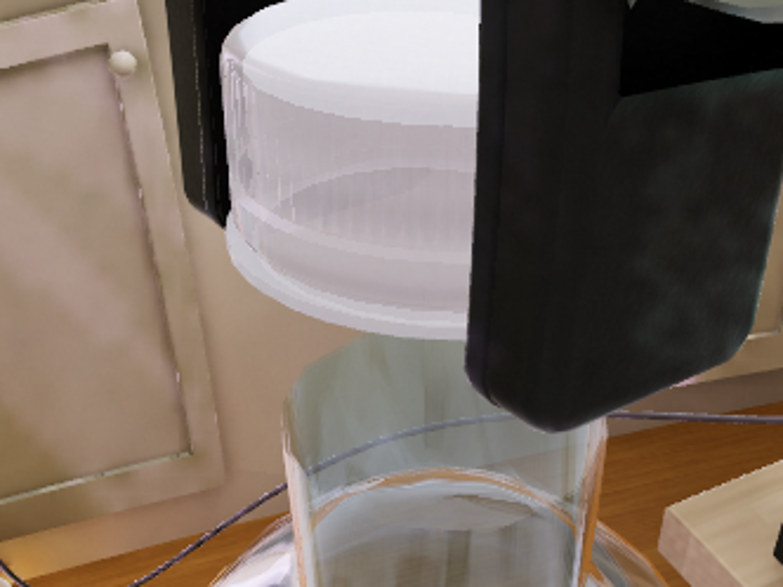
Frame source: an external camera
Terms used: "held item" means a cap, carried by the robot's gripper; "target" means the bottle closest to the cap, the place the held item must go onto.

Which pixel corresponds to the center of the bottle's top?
(442, 415)
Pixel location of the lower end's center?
(431, 235)
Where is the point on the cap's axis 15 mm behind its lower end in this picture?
(429, 31)
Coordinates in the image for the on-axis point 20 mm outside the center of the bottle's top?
(433, 178)
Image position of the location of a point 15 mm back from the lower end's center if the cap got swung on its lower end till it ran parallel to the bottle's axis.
(417, 37)
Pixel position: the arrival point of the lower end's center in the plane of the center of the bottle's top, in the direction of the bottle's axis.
(437, 385)
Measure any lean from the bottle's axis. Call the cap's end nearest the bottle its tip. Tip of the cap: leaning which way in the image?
Left
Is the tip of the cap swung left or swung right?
It's swung left.
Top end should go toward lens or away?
toward
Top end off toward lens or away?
away
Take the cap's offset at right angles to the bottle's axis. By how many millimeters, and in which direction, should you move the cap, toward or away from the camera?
3.5 mm toward the camera
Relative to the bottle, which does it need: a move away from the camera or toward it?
toward
